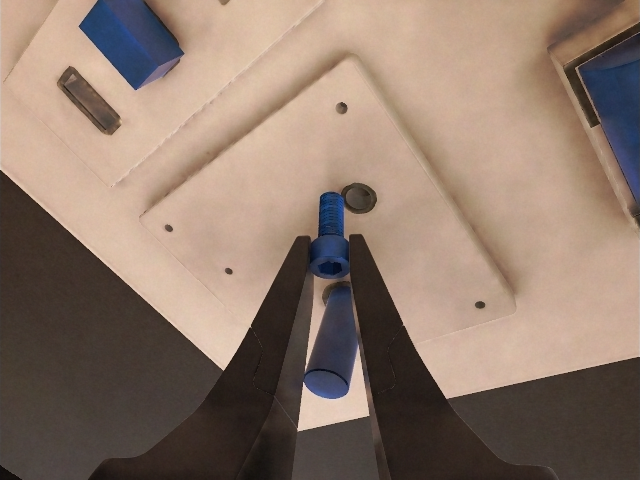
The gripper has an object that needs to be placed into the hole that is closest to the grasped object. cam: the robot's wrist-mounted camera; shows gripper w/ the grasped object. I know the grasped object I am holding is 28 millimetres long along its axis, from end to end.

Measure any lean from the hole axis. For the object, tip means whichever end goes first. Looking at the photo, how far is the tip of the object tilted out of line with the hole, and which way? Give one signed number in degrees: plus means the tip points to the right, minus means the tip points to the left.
-15.2°
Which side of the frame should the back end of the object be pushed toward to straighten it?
Left
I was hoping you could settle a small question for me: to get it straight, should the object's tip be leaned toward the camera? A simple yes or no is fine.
No
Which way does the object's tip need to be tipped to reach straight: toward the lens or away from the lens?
Away from the lens, by 12.6°.
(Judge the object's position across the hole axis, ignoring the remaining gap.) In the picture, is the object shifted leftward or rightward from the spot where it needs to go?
It's shifted leftward.
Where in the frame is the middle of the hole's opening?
(358, 198)
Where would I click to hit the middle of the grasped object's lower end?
(331, 199)
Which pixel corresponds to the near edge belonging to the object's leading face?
(335, 191)
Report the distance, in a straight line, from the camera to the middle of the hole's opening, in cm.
14.8 cm
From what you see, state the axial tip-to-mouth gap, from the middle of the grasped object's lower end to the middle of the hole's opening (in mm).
4.1
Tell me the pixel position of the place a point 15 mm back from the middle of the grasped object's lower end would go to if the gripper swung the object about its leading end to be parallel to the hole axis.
(321, 223)
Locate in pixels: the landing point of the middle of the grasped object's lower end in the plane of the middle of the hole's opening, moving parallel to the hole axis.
(334, 193)
